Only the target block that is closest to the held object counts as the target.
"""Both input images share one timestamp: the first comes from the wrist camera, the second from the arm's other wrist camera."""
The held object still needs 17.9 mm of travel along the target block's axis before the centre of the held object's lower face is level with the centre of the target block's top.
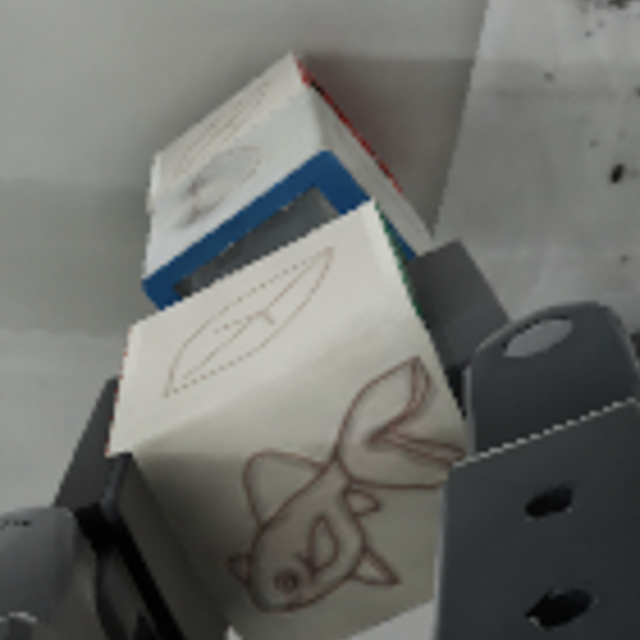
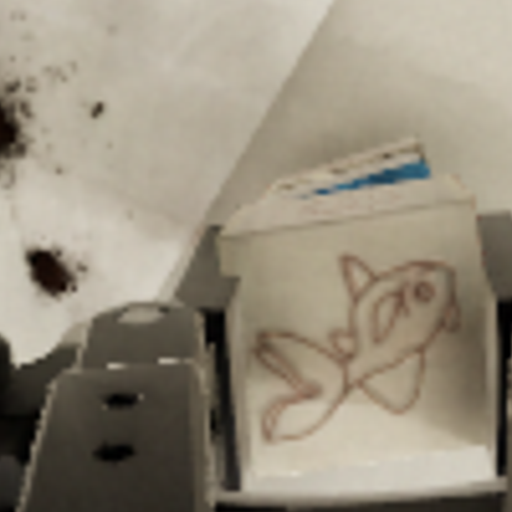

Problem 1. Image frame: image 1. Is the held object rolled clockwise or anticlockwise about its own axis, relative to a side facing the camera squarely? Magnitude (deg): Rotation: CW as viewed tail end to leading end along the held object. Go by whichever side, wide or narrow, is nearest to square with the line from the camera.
21° anticlockwise

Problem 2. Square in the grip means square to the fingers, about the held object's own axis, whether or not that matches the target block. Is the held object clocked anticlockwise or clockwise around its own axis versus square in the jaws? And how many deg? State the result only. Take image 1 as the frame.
6° anticlockwise

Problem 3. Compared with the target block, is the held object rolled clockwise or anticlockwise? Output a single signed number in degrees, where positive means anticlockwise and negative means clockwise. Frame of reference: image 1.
-8

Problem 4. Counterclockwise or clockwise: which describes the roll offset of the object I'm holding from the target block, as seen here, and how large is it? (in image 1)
Clockwise, 8°.
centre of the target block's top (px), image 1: (303, 301)
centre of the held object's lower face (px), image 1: (315, 367)
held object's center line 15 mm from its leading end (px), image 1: (324, 432)
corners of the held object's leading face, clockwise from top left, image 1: (130, 322), (372, 196), (491, 403), (261, 517)
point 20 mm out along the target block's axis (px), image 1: (315, 374)
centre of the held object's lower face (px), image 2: (362, 293)
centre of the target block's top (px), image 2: (362, 274)
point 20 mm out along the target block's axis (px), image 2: (362, 297)
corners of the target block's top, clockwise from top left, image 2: (243, 213), (427, 156), (480, 334), (298, 388)
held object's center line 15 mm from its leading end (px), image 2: (363, 316)
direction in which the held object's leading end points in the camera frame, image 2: [0.13, -0.08, 0.99]
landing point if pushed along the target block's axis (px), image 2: (362, 273)
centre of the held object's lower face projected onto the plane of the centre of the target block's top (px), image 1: (304, 302)
